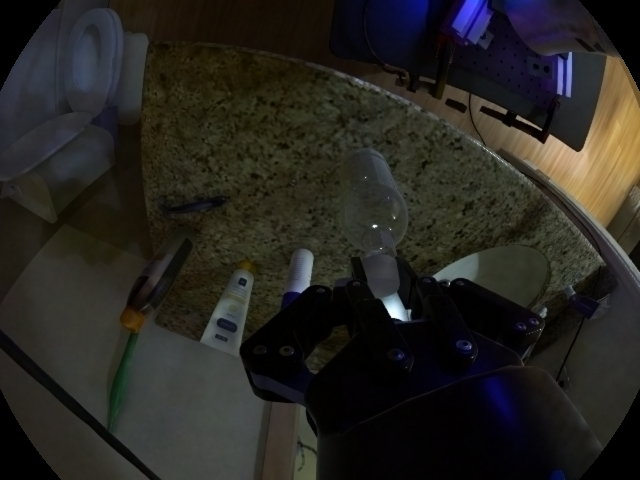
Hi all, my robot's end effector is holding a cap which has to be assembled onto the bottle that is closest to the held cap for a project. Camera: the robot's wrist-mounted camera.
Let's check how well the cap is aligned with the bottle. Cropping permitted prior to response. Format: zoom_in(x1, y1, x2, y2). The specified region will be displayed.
zoom_in(320, 220, 420, 320)
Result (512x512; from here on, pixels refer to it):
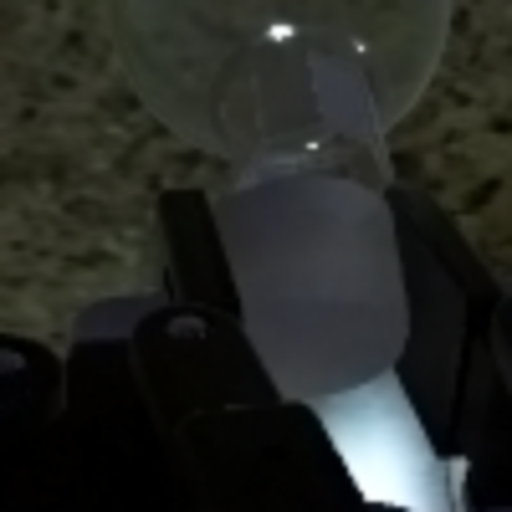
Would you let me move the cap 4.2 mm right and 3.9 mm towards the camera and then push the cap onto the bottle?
No. Swing the cap's tail end 9° towards the camera, pivoting on its leading end. Then make that move, and push it straight on.
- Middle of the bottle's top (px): (315, 183)
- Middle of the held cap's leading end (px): (294, 236)
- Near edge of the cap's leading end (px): (282, 176)
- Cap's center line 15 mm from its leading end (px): (306, 329)
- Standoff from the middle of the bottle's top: 5.6 mm
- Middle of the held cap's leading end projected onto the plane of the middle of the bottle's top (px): (289, 208)
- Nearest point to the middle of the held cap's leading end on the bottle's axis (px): (320, 212)
